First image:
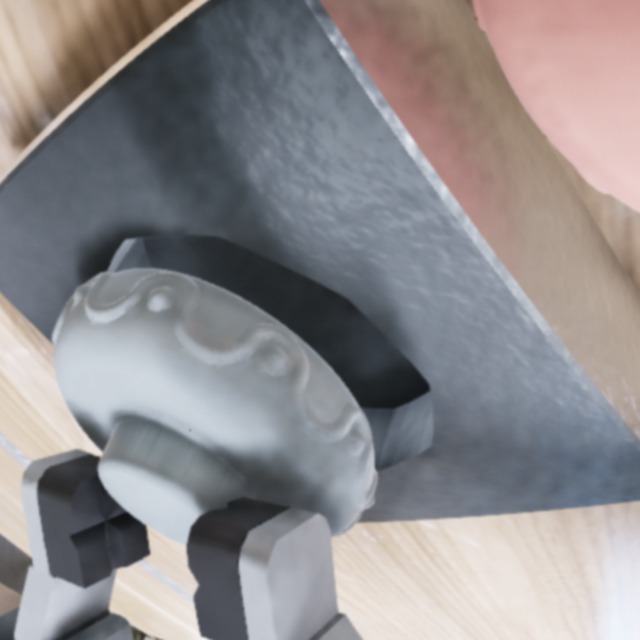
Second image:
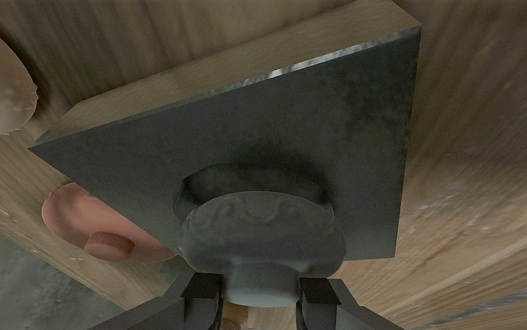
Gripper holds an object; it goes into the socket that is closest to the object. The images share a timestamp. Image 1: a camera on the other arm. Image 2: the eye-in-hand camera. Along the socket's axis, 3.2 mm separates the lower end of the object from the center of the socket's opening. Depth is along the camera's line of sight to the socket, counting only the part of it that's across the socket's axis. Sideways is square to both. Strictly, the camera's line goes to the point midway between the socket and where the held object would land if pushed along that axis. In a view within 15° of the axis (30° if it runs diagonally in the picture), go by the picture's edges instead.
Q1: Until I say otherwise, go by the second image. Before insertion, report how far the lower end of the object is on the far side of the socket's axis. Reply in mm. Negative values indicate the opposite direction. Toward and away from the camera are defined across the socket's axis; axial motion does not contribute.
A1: 1

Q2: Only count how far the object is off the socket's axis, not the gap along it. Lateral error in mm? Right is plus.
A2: 5 mm

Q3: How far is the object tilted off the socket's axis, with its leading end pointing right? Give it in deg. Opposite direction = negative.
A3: -1.0

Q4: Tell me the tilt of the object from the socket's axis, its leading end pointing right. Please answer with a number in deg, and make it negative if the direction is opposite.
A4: -1.0

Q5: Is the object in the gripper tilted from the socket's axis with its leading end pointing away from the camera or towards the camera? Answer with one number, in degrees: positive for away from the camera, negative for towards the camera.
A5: -3.6

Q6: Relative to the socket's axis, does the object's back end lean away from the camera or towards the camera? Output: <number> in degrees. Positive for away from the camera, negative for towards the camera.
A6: 3.6
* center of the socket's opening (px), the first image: (259, 373)
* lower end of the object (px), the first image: (228, 383)
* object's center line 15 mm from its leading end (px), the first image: (192, 453)
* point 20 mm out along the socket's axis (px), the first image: (217, 473)
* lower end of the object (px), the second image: (263, 225)
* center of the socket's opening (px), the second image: (252, 217)
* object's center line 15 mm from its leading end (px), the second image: (261, 264)
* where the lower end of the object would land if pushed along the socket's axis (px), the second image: (264, 218)
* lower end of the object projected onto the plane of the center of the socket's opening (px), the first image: (235, 368)
